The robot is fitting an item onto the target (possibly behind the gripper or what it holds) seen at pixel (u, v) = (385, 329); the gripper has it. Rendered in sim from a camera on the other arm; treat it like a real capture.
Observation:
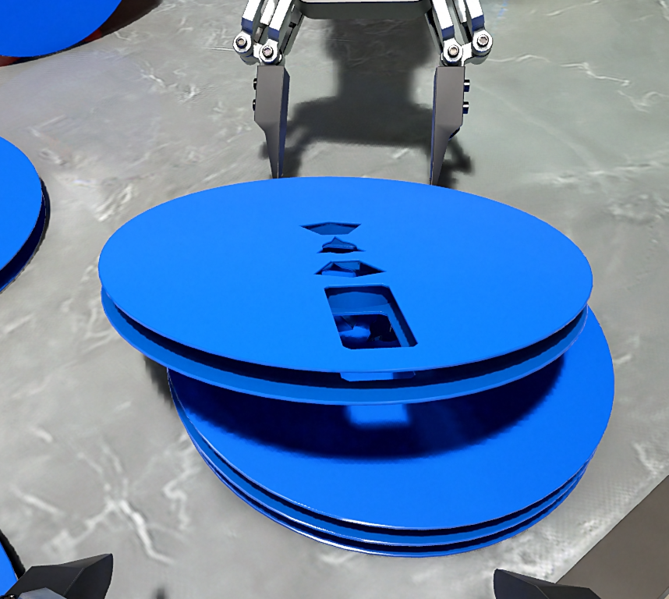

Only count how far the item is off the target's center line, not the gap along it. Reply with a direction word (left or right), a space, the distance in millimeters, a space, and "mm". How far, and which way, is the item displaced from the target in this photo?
left 21 mm
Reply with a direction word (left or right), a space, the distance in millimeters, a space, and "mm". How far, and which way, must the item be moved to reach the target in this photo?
right 21 mm
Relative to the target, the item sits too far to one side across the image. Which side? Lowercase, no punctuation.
left
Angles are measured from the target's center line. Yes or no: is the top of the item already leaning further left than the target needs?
yes
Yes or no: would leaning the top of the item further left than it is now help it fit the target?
no
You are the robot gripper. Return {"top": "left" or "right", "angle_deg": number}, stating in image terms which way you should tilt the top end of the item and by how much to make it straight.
{"top": "right", "angle_deg": 4.7}
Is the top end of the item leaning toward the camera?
No
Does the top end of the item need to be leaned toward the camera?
Yes
